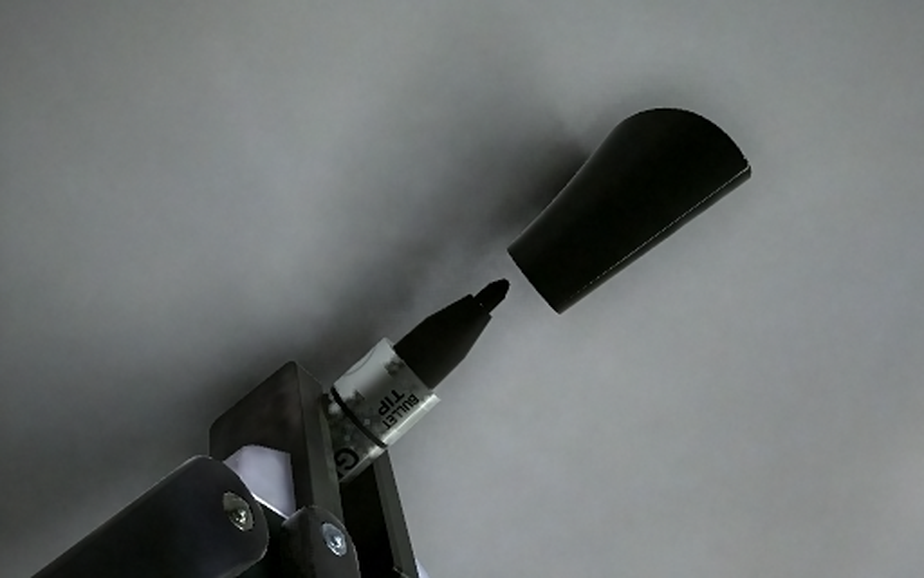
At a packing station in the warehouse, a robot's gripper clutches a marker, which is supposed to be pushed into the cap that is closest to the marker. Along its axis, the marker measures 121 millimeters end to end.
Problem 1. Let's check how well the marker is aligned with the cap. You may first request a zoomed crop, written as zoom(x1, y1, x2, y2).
zoom(390, 180, 600, 390)
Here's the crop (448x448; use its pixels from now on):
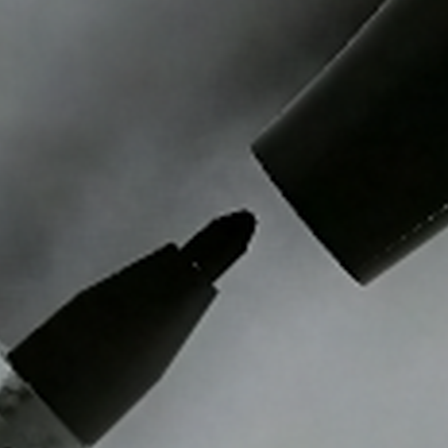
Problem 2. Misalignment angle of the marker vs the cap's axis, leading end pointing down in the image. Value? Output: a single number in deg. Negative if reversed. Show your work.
Leading end at [253, 213]
20 mm back along its center line: [82, 370]
If it were straight, that would be at [78, 355]
The difference has a component of 15.1 px down in the image
At about 11.48 px/mm, that's 15.1 / 11.48 = 1.3 mm
Its tail end leans asin(1.3 / 20) = 4° that way, so its leading end points up in the image
So: -4
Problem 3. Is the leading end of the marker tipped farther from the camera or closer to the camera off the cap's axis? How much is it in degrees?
11° farther
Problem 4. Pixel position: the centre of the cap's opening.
[307, 214]
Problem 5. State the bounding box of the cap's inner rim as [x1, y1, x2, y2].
[256, 151, 358, 277]
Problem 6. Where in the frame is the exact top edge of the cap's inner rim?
[257, 151]
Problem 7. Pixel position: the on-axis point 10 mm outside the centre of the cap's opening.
[215, 288]
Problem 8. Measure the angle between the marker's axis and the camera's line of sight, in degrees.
85
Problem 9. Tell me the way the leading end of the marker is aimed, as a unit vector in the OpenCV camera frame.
[0.74, -0.67, 0.03]
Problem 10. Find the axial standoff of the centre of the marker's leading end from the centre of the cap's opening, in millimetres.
3.9
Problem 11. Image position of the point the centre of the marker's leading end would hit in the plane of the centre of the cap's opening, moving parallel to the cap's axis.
[289, 185]
